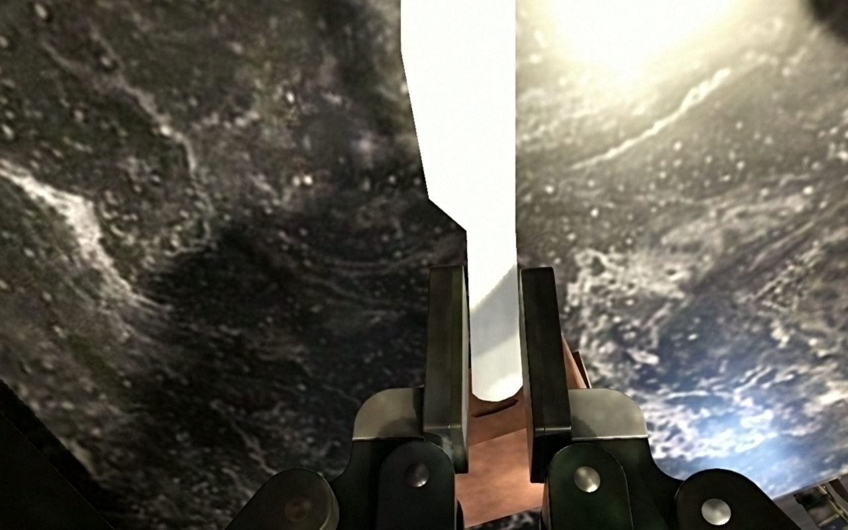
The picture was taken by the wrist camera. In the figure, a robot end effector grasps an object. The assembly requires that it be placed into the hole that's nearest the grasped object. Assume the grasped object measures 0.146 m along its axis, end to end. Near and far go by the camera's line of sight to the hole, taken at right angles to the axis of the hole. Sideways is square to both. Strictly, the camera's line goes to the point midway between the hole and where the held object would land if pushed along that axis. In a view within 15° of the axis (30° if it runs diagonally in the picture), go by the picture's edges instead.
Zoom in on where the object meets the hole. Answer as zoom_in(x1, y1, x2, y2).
zoom_in(350, 240, 580, 470)
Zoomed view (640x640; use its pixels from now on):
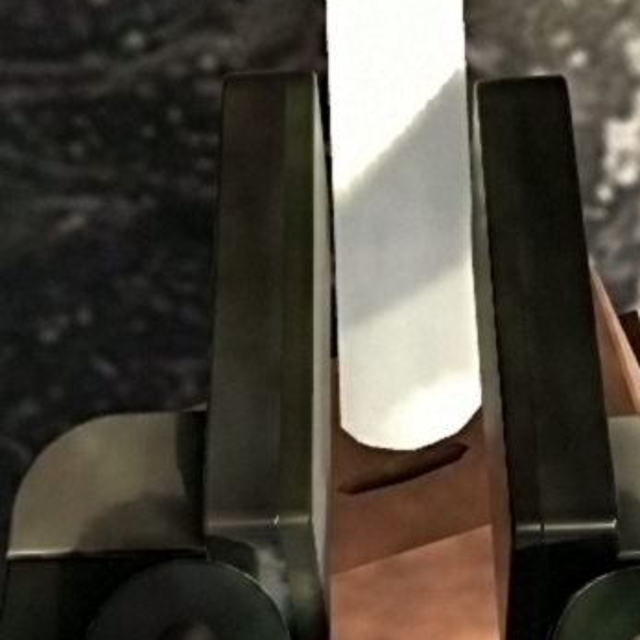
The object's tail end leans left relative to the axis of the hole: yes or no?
no
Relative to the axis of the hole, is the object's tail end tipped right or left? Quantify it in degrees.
right, 12 deg
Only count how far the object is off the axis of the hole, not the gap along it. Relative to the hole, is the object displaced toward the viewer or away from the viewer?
Toward the viewer
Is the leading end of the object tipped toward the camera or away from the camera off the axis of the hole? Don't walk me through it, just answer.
away
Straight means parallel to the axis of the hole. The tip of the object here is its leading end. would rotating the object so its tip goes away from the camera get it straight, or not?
no
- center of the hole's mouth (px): [403, 470]
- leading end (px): [414, 441]
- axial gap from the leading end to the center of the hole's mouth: 7.8 mm
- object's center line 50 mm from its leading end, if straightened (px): [207, 110]
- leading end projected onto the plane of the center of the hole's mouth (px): [440, 482]
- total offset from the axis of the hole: 4.3 mm
